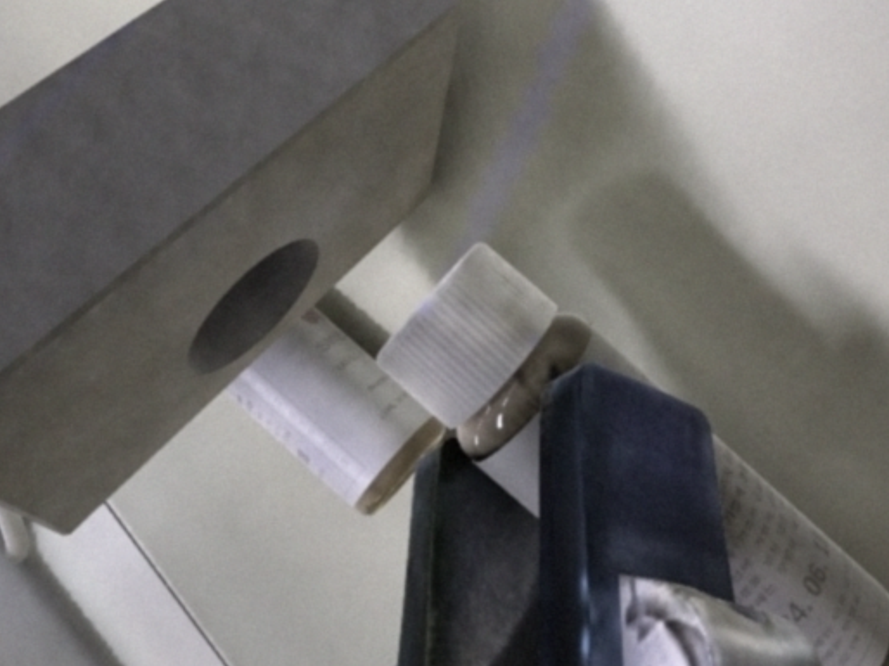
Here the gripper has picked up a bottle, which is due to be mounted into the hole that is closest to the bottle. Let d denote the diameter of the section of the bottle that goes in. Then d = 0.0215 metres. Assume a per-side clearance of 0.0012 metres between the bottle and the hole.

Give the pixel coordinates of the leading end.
(426, 299)

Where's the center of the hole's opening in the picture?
(256, 307)

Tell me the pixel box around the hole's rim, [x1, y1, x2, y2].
[187, 239, 319, 374]

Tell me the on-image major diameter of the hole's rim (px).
179 px

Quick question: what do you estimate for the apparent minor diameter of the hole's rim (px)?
59 px

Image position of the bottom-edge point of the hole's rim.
(195, 374)

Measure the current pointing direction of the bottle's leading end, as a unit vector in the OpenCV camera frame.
[-0.74, -0.66, -0.10]

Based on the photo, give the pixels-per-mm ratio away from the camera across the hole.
2.5

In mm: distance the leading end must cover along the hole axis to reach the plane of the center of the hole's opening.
18 mm

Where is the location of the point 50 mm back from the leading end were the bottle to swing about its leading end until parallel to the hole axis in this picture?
(731, 554)

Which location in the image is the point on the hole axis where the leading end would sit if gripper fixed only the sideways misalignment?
(355, 392)

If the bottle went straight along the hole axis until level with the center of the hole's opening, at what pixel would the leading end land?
(325, 213)

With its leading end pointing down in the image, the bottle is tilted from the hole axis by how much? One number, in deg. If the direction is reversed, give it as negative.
0

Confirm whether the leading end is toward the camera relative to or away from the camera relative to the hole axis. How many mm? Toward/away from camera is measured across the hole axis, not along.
Toward, 5 mm

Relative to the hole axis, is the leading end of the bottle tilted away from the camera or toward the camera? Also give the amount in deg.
Toward, 13°
